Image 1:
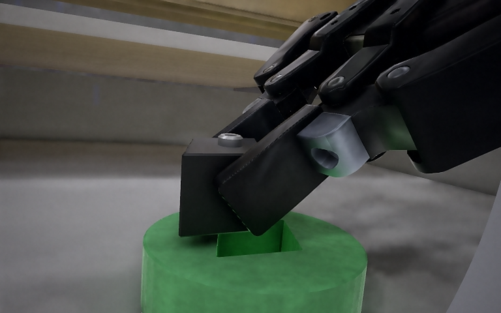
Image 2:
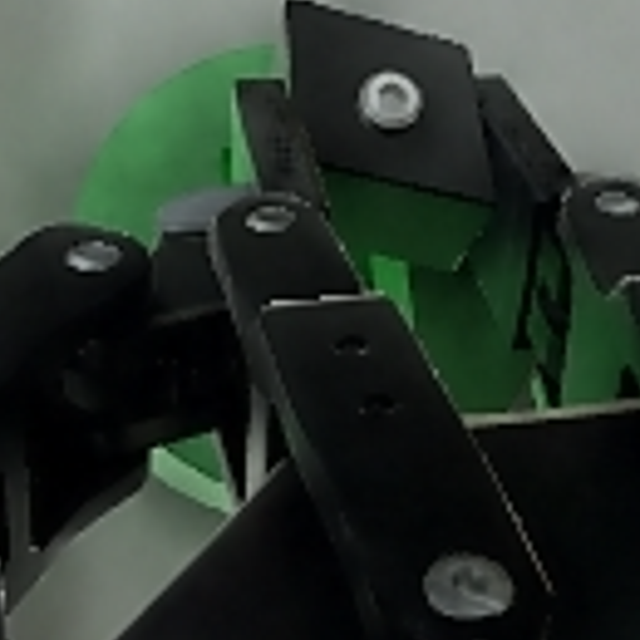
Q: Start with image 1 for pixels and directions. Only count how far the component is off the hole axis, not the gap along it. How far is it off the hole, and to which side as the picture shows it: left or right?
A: 12 mm to the left
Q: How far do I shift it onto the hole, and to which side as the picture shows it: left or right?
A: 12 mm to the right
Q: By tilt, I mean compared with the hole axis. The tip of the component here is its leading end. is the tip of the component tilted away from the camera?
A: yes
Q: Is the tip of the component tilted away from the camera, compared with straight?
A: Yes
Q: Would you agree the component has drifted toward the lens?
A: No
